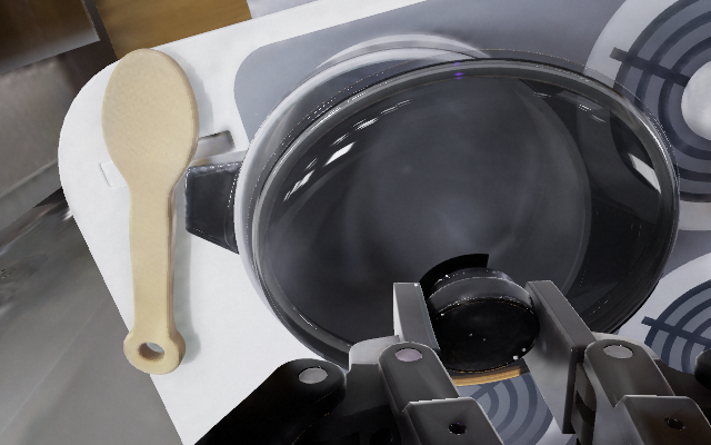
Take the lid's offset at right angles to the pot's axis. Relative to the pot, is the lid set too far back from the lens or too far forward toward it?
Too far forward toward the lens, 13 mm.
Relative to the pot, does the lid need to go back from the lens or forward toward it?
Back from the lens, 13 mm.
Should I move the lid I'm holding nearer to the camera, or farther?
I should move it farther.
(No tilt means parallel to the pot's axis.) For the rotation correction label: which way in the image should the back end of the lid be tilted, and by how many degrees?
Left, 2°
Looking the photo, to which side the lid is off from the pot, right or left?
Right
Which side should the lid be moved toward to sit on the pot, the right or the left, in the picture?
left
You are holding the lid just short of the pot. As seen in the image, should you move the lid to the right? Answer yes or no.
No
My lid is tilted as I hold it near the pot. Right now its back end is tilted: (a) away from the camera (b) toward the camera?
a
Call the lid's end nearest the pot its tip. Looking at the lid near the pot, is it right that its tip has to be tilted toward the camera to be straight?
No
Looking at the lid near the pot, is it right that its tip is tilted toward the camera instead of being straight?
Yes
